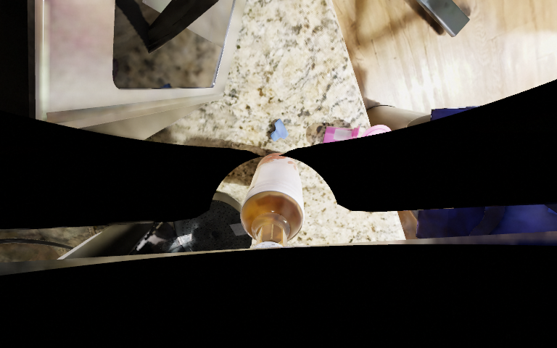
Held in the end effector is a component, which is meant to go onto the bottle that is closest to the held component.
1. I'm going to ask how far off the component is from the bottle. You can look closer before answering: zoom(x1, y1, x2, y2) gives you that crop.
zoom(200, 200, 300, 300)
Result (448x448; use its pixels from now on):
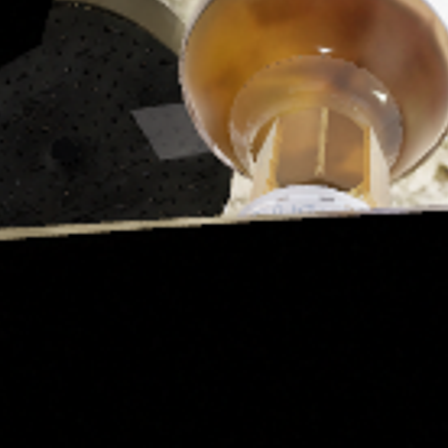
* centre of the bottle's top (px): (316, 232)
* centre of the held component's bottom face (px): (309, 268)
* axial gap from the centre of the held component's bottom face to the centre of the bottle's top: 15.5 mm
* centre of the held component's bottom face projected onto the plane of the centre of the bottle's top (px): (315, 210)
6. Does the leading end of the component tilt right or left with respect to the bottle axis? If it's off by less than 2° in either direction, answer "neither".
neither
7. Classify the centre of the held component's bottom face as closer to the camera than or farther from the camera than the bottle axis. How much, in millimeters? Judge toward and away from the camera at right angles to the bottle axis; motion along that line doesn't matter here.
4.5 mm closer
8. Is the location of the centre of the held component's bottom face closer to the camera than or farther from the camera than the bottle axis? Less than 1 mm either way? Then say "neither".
closer
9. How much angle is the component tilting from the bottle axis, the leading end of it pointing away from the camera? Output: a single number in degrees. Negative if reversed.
+4
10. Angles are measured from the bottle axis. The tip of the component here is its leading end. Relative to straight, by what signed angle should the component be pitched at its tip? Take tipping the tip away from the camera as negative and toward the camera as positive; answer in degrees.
+4°
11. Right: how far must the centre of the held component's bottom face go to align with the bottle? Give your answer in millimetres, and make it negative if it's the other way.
+0.5
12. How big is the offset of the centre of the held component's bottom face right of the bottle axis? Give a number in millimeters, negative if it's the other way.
-0.5
